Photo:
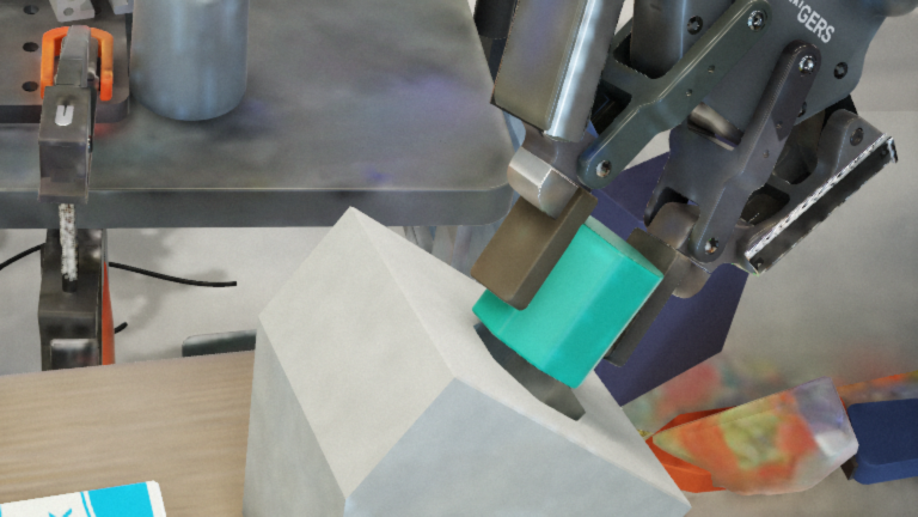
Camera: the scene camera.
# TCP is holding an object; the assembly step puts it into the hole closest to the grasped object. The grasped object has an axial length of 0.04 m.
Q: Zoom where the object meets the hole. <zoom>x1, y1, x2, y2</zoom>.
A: <zoom>380, 120, 690, 430</zoom>
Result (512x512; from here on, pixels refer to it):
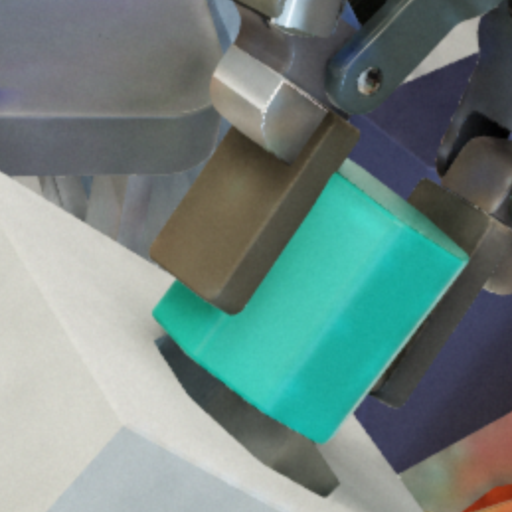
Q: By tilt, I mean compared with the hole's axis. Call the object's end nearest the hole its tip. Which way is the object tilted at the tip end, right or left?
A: Right
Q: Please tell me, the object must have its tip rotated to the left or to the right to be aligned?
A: To the left.
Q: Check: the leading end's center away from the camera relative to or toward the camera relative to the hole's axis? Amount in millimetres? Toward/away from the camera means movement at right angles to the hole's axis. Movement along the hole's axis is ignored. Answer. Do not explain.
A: 1.0 mm away
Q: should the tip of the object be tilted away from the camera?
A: yes
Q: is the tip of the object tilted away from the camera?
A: no
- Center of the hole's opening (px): (248, 413)
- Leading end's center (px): (241, 376)
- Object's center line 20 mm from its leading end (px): (311, 284)
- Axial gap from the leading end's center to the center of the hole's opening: 3.8 mm
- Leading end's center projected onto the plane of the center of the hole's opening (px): (227, 392)
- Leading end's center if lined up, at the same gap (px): (262, 397)
